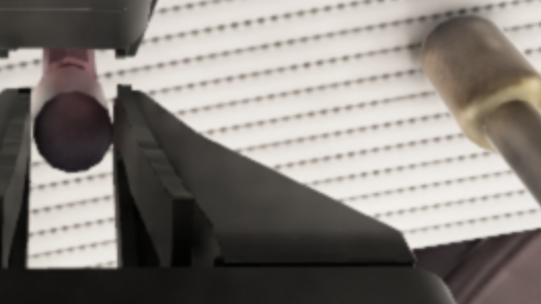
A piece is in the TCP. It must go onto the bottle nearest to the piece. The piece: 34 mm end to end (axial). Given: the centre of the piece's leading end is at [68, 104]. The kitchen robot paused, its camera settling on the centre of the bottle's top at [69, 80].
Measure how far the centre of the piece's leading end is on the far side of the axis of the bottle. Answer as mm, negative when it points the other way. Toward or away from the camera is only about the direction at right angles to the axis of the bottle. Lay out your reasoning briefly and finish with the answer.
Leading end at [68, 104], bottle at [69, 80]
Gap along the axis ≈ 14.4 mm
Pushed straight on, it lands at [67, 69]
Its miss has a component of 11.2 px nearer to the camera
Scale that way ≈ 3.78 px/mm
Offset = 11.2 / 3.78 = 3.0 mm
Final answer: -3.0
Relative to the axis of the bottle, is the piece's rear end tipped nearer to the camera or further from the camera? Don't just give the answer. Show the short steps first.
If it were straight, the piece would be seen about 33° from end-on
It's seen about 9° from end-on
Its rear end leans 33 - 9 = 24° nearer to the camera, so its leading end points further from the camera
Final answer: Nearer
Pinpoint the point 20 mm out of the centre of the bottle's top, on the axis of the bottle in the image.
[70, 130]
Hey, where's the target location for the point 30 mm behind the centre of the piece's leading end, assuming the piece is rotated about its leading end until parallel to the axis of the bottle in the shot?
[71, 194]
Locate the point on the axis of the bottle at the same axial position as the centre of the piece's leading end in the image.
[70, 115]
